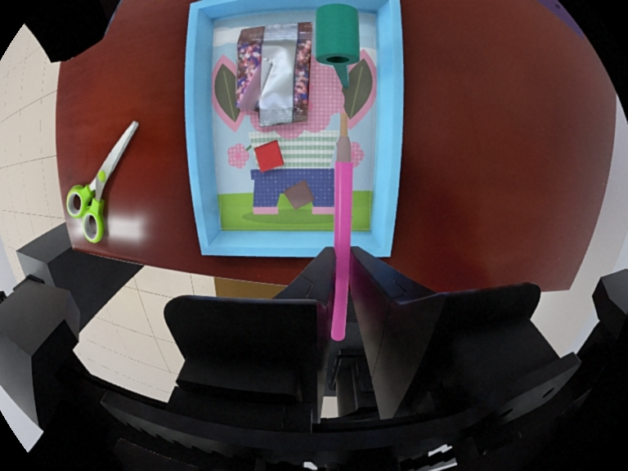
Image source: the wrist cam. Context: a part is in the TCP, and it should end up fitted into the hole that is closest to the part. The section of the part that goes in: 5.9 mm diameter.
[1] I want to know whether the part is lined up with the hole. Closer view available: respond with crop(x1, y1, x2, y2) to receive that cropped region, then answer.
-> crop(260, 30, 430, 200)
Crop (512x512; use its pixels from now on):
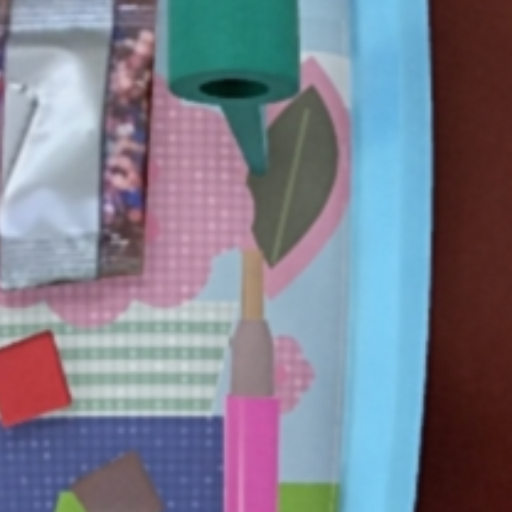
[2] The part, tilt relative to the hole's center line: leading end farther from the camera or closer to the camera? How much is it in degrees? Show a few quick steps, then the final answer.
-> If it were straight, the part would be seen about 85° from end-on
It's seen about 83° from end-on
Its back end leans 85 - 83 = 2° closer to the camera, so its leading end points farther from the camera
=> 2° farther
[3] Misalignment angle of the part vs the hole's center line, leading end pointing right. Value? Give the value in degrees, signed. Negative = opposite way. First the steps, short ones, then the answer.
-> Leading end at (252, 250)
30 mm back along its center line: (251, 478)
If it were straight, that would be at (248, 477)
The difference has a component of 3.0 px right
At about 7.53 px/mm, that's 3.0 / 7.53 = 0.4 mm
Its back end leans asin(0.4 / 30) = 1° that way, so its leading end points left
=> -1
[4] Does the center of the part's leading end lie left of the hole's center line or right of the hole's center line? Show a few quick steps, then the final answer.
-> Leading end at (252, 250), hole at (234, 89)
Gap along the axis ≈ 22.9 mm
Pushed straight in, it lands at (251, 83)
Its miss has a component of 17.6 px right
Scale that way ≈ 7.82 px/mm
Offset = 17.6 / 7.82 = 2.3 mm
=> Right
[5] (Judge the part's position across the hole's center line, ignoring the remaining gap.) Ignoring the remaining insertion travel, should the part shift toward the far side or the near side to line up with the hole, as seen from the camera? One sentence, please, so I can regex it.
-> It should shift toward the far side.
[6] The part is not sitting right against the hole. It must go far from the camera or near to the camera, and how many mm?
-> Far from the camera, by 2.6 mm.
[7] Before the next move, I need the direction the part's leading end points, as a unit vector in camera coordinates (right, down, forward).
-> [-0.01, -0.93, -0.37]
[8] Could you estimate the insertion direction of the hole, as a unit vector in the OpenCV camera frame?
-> [0.00, -0.92, -0.39]
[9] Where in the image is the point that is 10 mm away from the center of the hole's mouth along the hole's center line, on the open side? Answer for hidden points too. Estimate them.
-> (234, 158)
